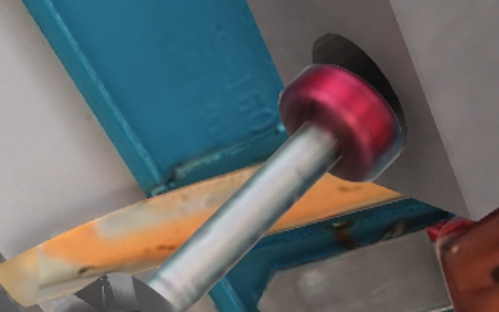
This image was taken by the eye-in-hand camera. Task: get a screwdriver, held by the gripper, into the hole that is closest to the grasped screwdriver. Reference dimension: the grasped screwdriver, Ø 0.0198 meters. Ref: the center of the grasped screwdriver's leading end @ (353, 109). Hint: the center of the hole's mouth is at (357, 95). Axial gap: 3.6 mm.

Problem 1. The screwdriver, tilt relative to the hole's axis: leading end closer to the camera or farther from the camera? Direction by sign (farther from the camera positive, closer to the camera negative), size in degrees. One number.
5

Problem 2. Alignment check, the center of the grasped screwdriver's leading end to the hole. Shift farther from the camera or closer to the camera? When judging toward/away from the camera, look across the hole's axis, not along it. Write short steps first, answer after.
Leading end at (353, 109), hole at (357, 95)
Gap along the axis ≈ 3.6 mm
Pushed straight in, it lands at (371, 97)
Its miss has a component of 10.6 px closer to the camera
Scale that way ≈ 2.77 px/mm
Offset = 10.6 / 2.77 = 3.8 mm
Answer: Farther

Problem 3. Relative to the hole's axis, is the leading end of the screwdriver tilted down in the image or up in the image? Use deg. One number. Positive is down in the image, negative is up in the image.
-11

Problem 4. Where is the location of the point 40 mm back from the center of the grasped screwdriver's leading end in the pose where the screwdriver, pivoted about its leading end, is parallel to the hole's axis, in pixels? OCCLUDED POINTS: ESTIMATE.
(143, 247)
